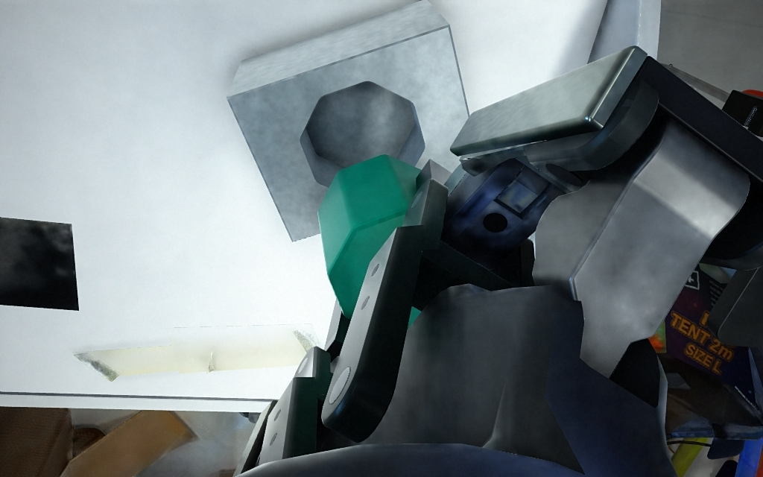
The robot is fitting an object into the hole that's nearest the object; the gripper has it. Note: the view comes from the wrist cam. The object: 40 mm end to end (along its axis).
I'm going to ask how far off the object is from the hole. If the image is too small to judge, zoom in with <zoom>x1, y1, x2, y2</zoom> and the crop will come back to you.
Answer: <zoom>190, 30, 520, 360</zoom>
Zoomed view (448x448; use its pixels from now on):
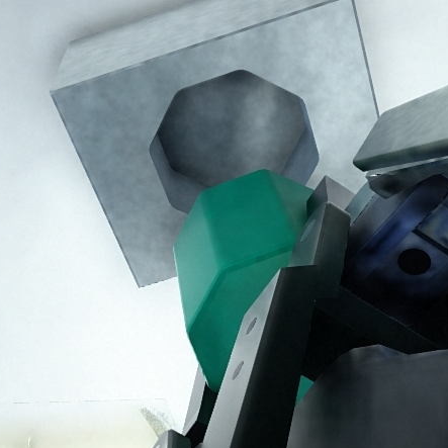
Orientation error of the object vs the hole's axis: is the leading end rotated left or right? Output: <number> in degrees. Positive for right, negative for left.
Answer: -4
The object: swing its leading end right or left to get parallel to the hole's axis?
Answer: right
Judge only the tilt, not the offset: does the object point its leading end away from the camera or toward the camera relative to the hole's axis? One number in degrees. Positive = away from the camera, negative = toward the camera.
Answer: 2
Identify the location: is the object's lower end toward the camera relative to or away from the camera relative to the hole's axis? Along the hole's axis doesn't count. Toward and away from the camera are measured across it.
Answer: away
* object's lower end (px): (256, 246)
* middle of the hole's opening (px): (236, 154)
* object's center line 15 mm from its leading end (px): (267, 275)
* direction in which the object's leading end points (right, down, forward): [-0.17, -0.48, 0.86]
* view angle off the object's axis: 28°
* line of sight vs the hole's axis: 23°
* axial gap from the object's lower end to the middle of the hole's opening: 16.4 mm
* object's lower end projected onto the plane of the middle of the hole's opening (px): (251, 216)
